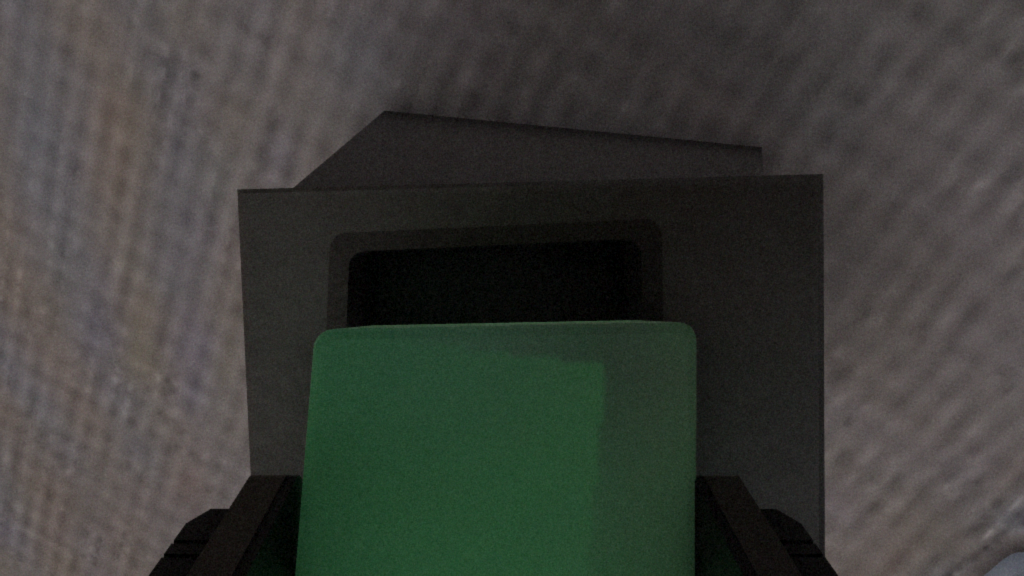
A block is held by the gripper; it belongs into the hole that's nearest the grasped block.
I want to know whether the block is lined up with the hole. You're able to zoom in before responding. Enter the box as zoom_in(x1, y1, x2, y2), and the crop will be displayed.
zoom_in(120, 6, 690, 576)
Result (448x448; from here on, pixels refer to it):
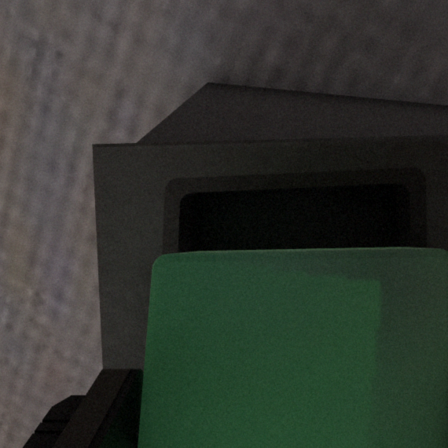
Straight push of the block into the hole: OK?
Not yet. Tilt the block's rear end 5° toward the bottom of the picture, pivoting on its leading end. Move the block 0.6 mm to the left and 13.7 mm toward the top of the picture. Then push it straight in.
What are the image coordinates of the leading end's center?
(293, 358)
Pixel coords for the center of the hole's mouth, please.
(290, 298)
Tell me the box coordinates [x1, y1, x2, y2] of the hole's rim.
[165, 183, 413, 413]
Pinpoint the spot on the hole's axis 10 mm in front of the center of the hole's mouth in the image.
(290, 306)
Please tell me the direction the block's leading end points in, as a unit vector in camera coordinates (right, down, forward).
[-0.02, 0.02, 1.00]
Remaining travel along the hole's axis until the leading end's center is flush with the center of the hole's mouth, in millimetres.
Unclear from nearly end-on: about 0 to 21 mm. A look from the side would help.
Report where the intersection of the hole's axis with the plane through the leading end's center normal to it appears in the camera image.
(290, 301)
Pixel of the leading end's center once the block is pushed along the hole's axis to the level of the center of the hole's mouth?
(293, 355)
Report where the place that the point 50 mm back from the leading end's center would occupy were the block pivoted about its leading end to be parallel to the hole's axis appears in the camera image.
(297, 427)
